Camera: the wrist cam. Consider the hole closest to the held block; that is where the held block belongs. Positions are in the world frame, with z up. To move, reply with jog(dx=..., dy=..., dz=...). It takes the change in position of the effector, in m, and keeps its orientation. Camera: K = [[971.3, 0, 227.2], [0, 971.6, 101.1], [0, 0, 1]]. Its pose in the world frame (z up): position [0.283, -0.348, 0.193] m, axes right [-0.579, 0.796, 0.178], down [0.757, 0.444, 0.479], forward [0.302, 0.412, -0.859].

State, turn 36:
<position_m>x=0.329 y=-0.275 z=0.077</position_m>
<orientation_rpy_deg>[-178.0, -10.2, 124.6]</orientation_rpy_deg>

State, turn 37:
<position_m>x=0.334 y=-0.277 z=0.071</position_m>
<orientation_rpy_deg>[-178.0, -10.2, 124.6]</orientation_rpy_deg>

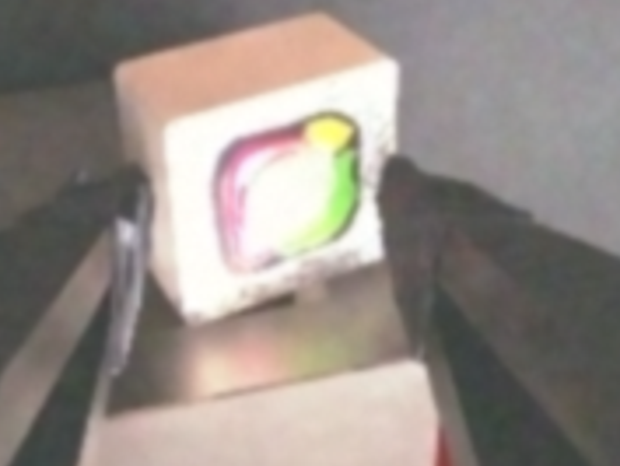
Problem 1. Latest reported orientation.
[-178.0, -10.2, 124.6]

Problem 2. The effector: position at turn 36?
x=0.329 y=-0.275 z=0.077

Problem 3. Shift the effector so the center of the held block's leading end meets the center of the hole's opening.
jog(dx=0.008, dy=-0.008, dz=0.000)
